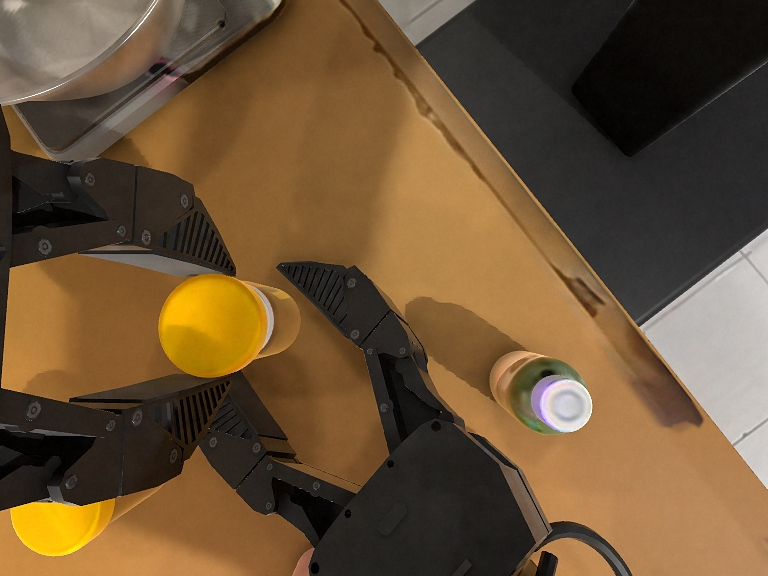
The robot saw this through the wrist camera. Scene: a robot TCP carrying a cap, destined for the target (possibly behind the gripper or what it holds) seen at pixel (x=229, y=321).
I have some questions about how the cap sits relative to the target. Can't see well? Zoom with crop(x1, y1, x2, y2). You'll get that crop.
crop(120, 210, 300, 390)
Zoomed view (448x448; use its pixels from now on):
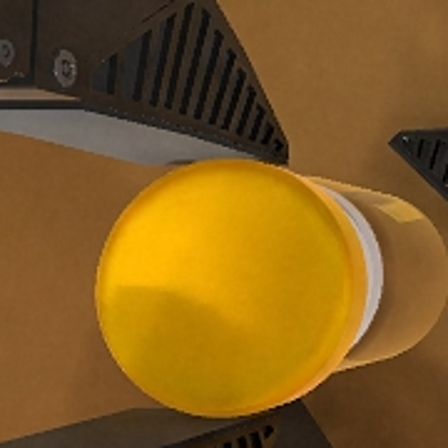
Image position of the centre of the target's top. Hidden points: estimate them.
(273, 276)
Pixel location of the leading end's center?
(247, 286)
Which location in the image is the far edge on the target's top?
(174, 278)
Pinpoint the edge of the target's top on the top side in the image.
(274, 176)
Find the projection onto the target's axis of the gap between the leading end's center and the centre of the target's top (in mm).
13.1
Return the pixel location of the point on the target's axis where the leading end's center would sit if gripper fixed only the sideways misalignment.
(245, 276)
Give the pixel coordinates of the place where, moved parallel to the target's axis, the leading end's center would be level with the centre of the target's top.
(275, 285)
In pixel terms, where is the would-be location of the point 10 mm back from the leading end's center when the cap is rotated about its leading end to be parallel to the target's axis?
(223, 287)
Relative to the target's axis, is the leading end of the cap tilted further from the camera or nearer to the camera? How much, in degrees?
2.0 degrees further
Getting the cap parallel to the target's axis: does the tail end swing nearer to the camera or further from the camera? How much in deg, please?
2.0 degrees further
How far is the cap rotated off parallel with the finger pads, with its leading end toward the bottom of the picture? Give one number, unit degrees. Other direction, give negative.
0.6
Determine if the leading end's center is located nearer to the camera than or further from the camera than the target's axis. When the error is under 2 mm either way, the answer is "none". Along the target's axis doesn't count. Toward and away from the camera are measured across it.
none
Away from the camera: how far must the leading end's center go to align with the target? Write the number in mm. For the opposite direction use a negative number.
0.4
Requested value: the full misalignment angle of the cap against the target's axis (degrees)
2.2
